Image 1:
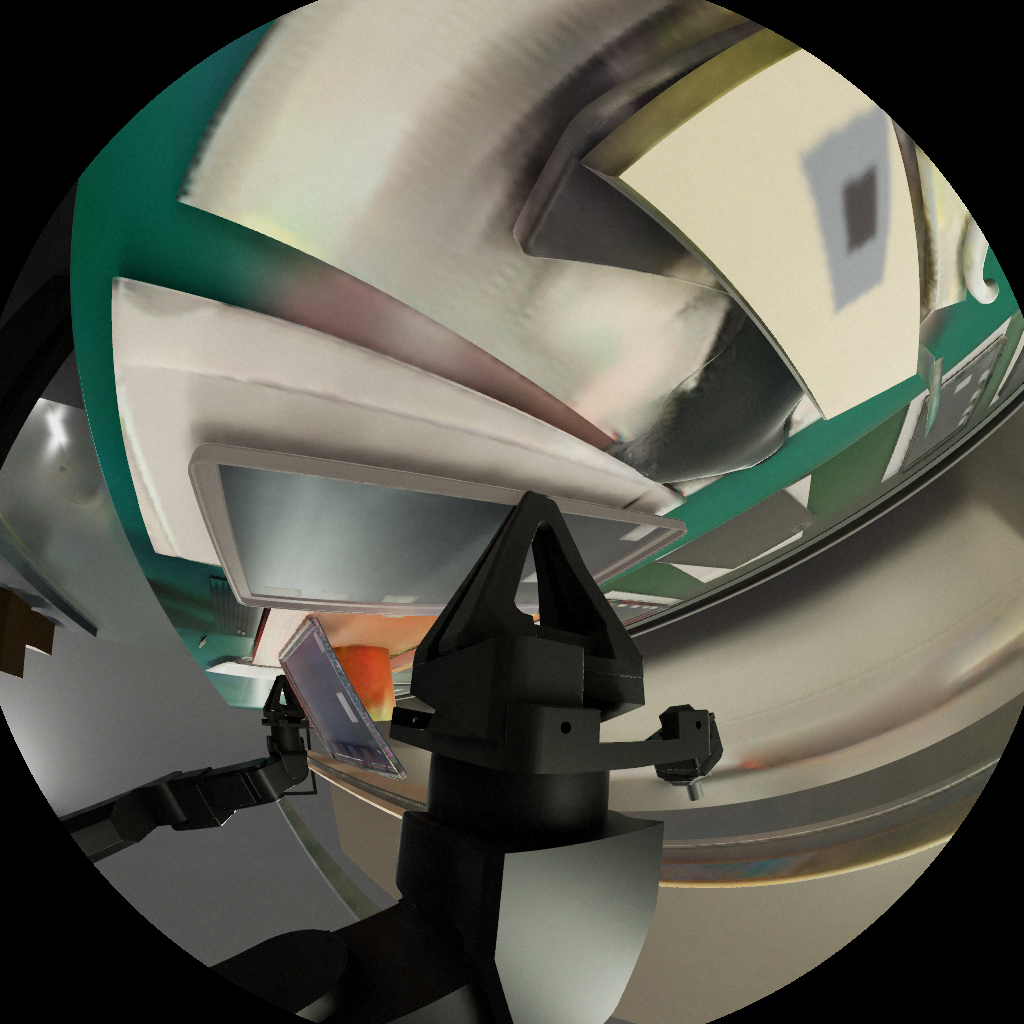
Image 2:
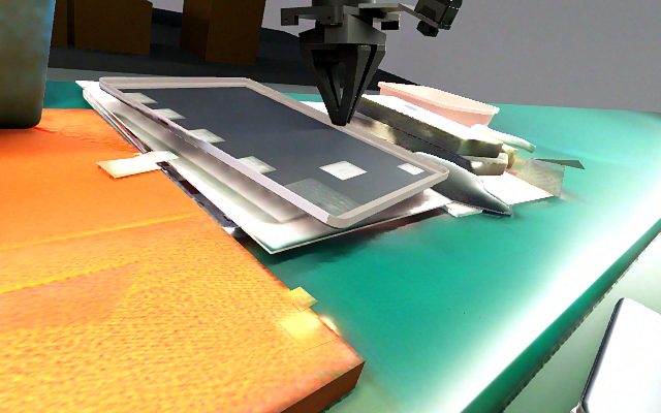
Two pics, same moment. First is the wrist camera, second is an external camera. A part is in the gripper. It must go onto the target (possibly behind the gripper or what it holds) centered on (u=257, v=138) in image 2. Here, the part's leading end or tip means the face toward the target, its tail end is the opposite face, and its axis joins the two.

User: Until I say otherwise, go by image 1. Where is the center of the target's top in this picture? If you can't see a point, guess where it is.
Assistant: (403, 528)

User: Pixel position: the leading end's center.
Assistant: (445, 564)

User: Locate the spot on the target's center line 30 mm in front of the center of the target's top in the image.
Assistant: (406, 579)

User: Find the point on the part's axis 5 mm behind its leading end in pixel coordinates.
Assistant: (446, 572)

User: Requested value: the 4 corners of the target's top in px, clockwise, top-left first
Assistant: (106, 276), (691, 497), (508, 600), (154, 553)

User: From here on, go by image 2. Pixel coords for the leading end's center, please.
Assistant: (275, 134)

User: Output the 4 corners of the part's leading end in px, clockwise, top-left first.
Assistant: (95, 87), (245, 85), (448, 179), (337, 234)

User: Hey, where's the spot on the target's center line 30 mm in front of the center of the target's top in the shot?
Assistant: (263, 106)

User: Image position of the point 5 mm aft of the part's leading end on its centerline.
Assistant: (276, 128)

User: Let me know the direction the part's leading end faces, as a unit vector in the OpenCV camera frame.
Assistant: [-0.24, 0.86, 0.44]

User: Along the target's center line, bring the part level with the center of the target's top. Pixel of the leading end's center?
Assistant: (272, 151)

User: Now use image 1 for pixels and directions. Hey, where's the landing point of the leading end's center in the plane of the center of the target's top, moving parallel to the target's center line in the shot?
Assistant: (443, 540)

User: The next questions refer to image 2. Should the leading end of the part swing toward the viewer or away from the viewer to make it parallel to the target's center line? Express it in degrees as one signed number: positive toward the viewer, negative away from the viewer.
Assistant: 0.6

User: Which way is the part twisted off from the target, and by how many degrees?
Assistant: Counterclockwise, 8.5°

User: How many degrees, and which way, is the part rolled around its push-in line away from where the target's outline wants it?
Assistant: 8.5° counterclockwise.

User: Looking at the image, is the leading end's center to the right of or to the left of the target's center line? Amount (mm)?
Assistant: right, 14.3 mm

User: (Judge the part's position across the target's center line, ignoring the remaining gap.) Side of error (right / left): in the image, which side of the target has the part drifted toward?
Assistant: Right

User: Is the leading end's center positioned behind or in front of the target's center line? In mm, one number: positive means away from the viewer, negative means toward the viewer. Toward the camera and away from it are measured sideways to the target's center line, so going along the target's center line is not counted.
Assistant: -25.5

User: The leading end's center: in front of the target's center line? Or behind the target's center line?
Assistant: in front

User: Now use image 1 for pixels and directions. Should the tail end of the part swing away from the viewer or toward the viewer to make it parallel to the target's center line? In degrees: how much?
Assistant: toward, 0.7 degrees

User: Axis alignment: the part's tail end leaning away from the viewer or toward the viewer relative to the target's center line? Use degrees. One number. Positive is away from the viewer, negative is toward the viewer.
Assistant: 0.7
